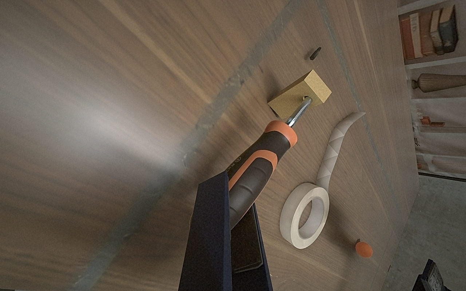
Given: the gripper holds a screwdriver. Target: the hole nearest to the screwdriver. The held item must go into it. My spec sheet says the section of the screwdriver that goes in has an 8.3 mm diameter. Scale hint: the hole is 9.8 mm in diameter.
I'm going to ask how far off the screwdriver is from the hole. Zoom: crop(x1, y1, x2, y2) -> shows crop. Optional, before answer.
crop(260, 50, 360, 150)
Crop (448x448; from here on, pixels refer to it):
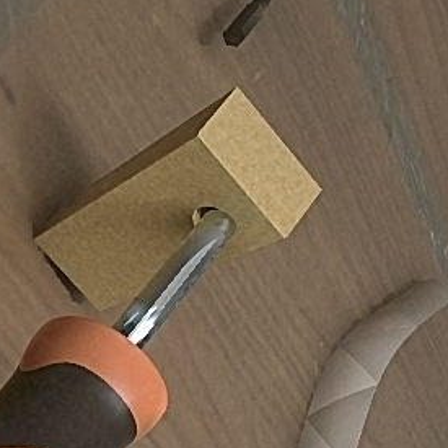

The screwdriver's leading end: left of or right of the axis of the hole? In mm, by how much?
Right, 1.7 mm

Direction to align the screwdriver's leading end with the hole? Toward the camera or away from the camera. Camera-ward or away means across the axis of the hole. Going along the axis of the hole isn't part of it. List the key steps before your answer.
Leading end at (220, 223), hole at (211, 222)
Gap along the axis ≈ 2.1 mm
Pushed straight in, it lands at (224, 217)
Its miss has a component of 11.1 px toward the camera
Scale that way ≈ 3.06 px/mm
Offset = 11.1 / 3.06 = 3.6 mm
Final answer: Away

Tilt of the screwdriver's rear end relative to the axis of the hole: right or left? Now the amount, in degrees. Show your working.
Leading end at (220, 223)
50 mm back along its center line: (101, 368)
If it were straight, that would be at (104, 370)
The difference has a component of 3.2 px left
At about 4.6 px/mm, that's 3.2 / 4.6 = 0.7 mm
Its rear end leans asin(0.7 / 50) = 1° that way, so its leading end points right
Final answer: Left, 1°
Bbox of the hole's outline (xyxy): [192, 206, 231, 238]
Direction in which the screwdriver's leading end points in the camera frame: [0.64, -0.72, 0.27]
